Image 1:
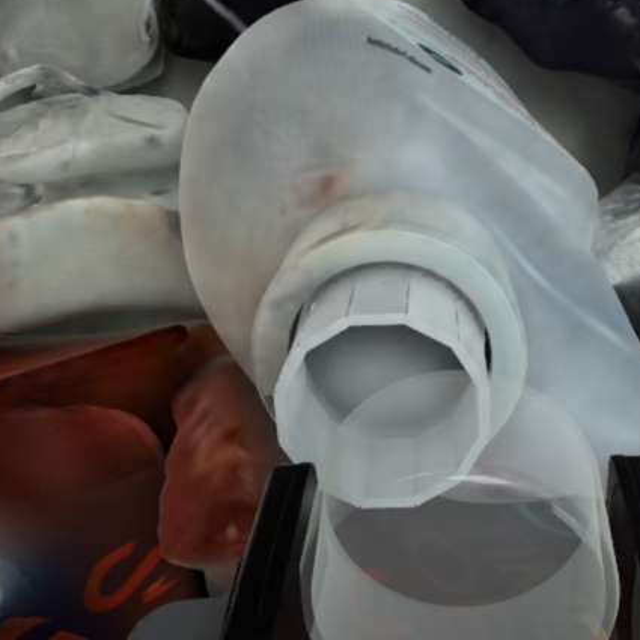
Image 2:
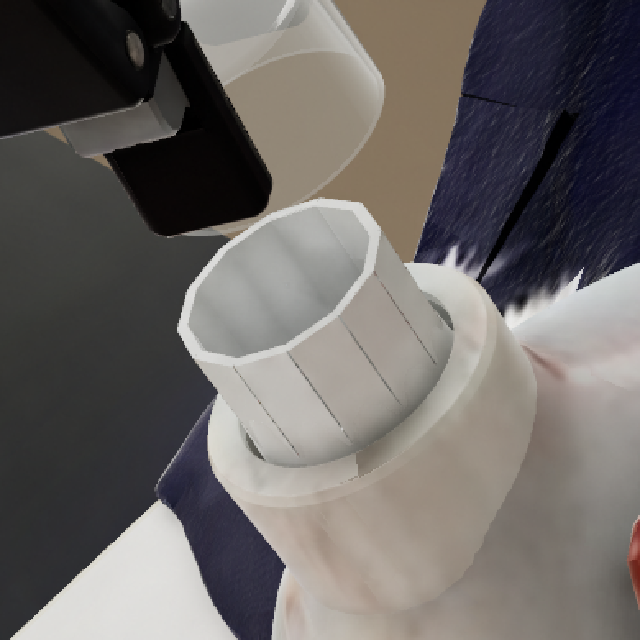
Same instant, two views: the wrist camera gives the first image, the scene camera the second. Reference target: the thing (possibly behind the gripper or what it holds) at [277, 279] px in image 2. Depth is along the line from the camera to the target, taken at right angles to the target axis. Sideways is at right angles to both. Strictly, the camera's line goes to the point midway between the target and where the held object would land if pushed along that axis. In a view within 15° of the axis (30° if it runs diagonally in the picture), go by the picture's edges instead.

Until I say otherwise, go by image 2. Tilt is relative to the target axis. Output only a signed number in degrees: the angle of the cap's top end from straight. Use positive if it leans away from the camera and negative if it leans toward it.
-2
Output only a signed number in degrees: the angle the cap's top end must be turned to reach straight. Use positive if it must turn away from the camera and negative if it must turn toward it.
2
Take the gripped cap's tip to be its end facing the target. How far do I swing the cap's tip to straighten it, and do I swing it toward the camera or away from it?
2°, toward the camera
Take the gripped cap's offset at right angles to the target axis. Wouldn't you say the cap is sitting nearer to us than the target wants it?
No
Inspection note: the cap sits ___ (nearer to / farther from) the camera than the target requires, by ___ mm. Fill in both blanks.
Farther from, 9 mm
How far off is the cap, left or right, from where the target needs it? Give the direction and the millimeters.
11 mm right
